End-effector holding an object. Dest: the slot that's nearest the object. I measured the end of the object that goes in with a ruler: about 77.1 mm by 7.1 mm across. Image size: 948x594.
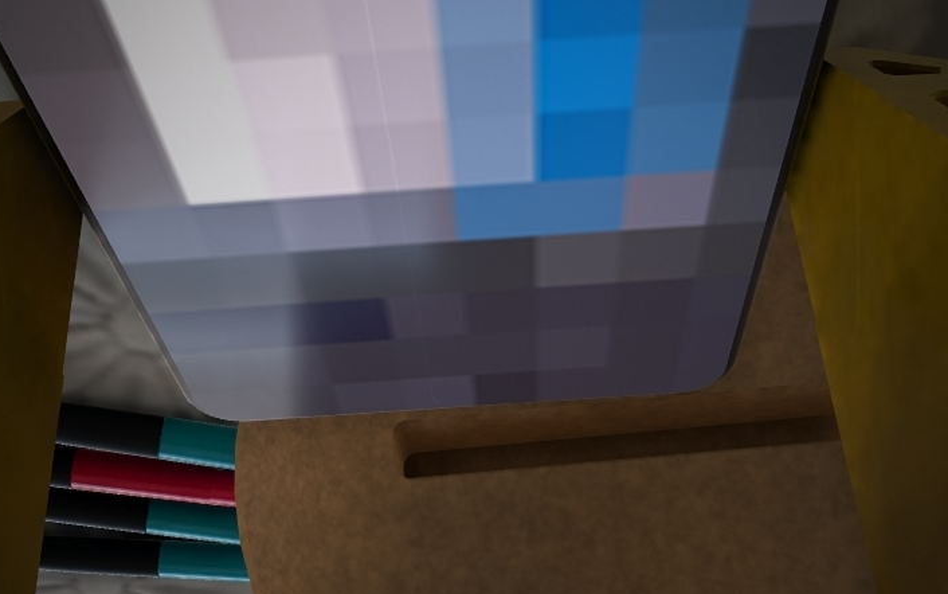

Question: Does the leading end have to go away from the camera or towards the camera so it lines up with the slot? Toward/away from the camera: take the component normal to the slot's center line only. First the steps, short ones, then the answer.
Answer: Leading end at [462, 392], slot at [636, 428]
Gap along the axis ≈ 23.5 mm
Pushed straight in, it lands at [472, 447]
Its miss has a component of 21.8 px towards the camera
Scale that way ≈ 5.72 px/mm
Offset = 21.8 / 5.72 = 3.8 mm
Final answer: Away
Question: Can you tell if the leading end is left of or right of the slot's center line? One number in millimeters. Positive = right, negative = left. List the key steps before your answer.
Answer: Leading end at [462, 392], slot at [636, 428]
Gap along the axis ≈ 23.5 mm
Pushed straight in, it lands at [472, 447]
Its miss has a component of 164.0 px left
Scale that way ≈ 6.09 px/mm
Offset = 164.0 / 6.09 = 26.9 mm
Final answer: -26.9
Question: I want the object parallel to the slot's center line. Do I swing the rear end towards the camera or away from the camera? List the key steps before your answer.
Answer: If it were straight, the object would be seen about 23° from end-on
It's seen about 29° from end-on
Its rear end leans 29 - 23 = 6° away from the camera, so its leading end points towards the camera
Final answer: Towards
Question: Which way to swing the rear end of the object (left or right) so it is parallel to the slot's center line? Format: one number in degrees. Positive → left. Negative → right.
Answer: 0
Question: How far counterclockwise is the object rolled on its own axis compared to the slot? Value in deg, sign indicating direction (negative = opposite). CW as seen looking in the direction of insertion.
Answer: -1
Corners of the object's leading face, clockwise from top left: [224, 388], [698, 357], [704, 395], [220, 427]
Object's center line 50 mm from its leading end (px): [436, 169]
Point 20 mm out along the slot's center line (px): [645, 379]
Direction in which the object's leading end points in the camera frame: [0.03, 0.54, 0.84]
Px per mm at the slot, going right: 6.1
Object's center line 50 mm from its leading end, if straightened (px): [429, 207]
